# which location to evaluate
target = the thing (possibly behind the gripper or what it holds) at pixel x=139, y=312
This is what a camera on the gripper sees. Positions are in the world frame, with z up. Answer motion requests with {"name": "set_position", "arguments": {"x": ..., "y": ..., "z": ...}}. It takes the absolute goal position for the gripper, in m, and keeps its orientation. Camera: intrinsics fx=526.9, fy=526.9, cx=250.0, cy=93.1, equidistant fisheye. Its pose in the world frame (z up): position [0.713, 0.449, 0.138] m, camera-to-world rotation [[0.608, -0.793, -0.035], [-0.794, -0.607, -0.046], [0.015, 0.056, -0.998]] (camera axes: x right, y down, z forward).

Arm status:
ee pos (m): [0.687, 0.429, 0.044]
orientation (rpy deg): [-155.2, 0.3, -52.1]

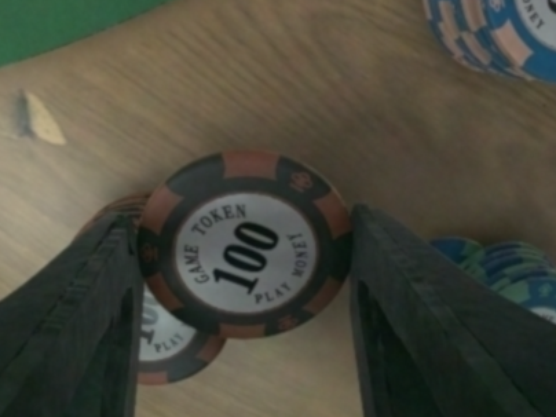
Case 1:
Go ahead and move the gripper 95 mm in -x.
{"name": "set_position", "arguments": {"x": 0.592, "y": 0.429, "z": 0.044}}

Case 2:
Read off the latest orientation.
[-155.2, 0.3, -52.1]

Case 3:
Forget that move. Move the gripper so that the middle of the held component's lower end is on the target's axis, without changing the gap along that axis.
{"name": "set_position", "arguments": {"x": 0.658, "y": 0.435, "z": 0.044}}
